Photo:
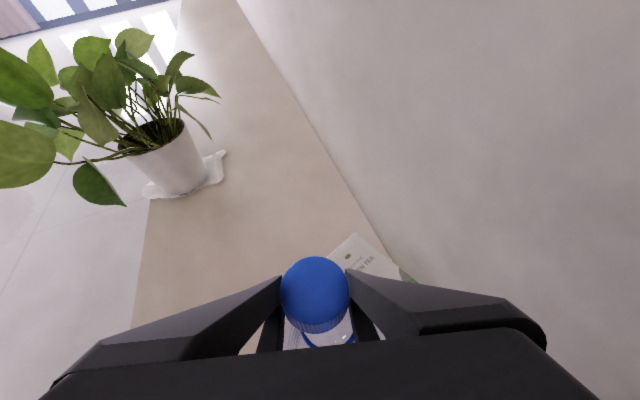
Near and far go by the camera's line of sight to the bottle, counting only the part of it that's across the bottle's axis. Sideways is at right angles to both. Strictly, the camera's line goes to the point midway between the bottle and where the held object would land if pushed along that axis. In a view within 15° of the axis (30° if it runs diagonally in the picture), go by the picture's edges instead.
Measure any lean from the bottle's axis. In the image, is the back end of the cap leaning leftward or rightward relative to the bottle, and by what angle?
Rightward, 5°
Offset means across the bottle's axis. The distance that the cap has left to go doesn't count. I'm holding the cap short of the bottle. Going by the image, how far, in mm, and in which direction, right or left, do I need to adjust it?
2.1 mm, right
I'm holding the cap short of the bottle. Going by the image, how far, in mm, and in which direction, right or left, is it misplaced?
2.1 mm, left
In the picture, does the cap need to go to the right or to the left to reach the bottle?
It needs to go to the right.
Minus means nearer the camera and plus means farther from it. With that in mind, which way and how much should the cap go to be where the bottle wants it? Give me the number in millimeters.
-5.4 mm
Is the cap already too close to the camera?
No
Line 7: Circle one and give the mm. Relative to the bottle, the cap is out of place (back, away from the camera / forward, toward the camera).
Back, away from the camera, 5.4 mm
